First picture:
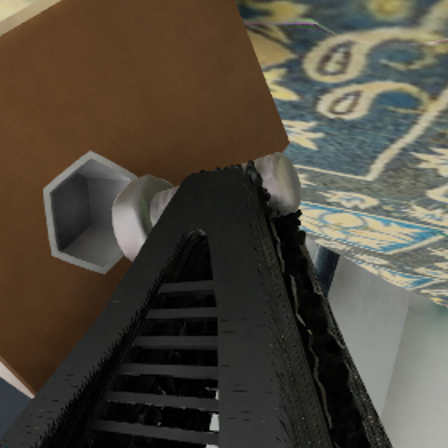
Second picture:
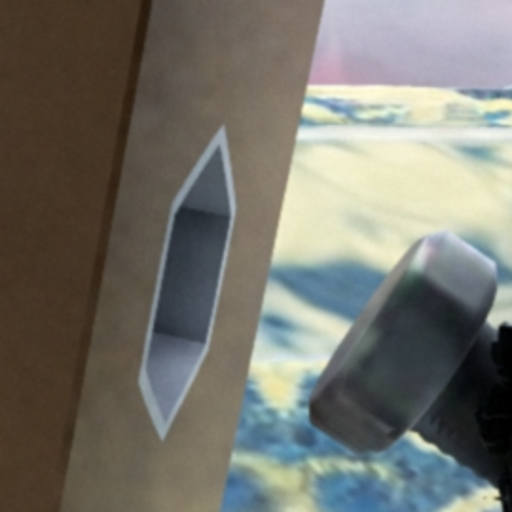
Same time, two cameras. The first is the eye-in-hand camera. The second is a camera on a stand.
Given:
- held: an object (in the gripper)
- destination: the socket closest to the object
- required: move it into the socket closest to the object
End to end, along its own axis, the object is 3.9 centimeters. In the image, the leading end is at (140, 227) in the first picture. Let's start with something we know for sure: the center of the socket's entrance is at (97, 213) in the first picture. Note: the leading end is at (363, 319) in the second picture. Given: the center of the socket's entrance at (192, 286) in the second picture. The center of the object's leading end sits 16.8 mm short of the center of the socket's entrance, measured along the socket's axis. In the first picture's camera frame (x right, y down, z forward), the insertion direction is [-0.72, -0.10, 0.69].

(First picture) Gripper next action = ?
Swing the object's back end 20.9 degrees toward the bottom of the picture and 10.7 degrees toward the viewer, pivoting on its leading end. Then push it straight in.
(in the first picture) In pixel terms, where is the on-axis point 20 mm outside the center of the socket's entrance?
(146, 221)
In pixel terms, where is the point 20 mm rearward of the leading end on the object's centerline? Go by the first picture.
(211, 205)
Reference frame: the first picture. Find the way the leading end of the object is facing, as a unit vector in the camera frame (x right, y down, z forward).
[-0.84, 0.24, 0.50]
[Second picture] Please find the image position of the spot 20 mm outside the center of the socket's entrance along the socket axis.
(398, 330)
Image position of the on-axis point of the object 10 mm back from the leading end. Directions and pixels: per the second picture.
(454, 380)
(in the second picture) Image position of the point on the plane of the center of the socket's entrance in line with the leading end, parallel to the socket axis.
(188, 282)
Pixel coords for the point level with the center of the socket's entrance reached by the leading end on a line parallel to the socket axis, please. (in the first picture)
(99, 220)
